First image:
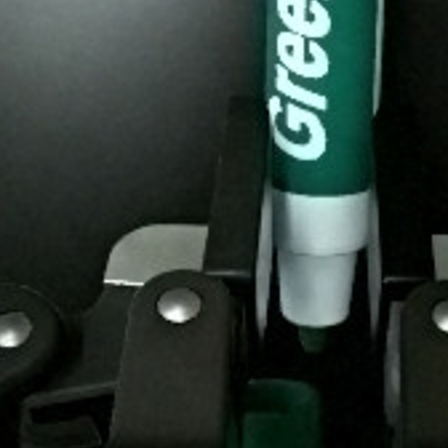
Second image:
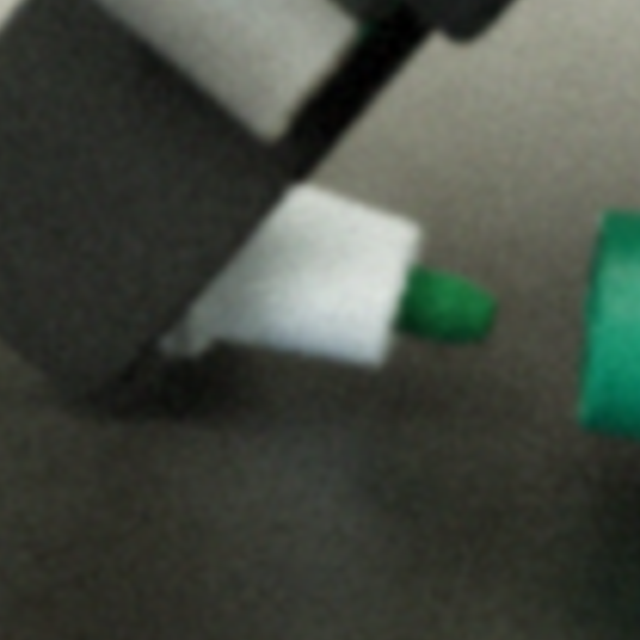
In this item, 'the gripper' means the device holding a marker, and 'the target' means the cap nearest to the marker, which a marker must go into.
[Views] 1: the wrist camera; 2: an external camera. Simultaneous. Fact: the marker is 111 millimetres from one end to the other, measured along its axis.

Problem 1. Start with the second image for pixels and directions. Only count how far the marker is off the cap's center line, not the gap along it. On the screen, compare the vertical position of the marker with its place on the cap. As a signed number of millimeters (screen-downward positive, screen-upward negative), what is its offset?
+1 mm
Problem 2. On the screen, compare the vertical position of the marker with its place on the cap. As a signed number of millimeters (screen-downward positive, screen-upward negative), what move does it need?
-1 mm
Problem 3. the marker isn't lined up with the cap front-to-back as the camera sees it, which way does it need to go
forward, toward the camera
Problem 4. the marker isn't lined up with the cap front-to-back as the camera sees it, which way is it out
back, away from the camera
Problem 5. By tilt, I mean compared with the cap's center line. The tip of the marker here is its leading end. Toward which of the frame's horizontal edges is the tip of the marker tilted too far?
Toward the bottom edge
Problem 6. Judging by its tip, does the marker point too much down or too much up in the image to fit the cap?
down
